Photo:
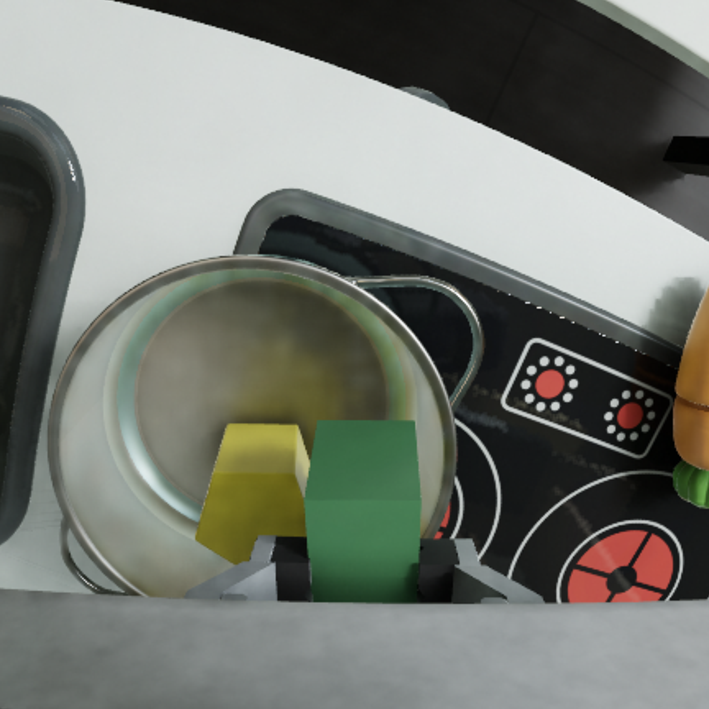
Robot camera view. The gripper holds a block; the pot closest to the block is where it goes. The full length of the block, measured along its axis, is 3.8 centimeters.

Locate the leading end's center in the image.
(366,478)

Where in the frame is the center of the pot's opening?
(247,470)

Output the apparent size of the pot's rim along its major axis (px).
392

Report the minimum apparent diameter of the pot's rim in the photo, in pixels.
359

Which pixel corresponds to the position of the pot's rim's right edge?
(445,473)

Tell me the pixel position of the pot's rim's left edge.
(57,468)

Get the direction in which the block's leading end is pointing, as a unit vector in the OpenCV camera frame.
[-0.07, -0.57, 0.82]

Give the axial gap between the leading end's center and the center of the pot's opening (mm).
4.4

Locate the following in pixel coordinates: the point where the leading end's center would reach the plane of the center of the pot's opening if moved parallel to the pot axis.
(365,471)

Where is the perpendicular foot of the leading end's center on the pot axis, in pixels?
(245,476)

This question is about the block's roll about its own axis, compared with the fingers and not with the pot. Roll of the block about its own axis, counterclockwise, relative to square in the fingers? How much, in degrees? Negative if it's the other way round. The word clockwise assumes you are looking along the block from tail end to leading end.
1

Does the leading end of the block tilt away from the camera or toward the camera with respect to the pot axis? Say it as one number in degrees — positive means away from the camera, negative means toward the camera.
-7

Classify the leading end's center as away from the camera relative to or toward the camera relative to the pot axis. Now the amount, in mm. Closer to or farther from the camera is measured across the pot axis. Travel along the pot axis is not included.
0.1 mm away

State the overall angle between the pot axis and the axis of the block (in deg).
8

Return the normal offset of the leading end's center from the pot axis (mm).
33.8
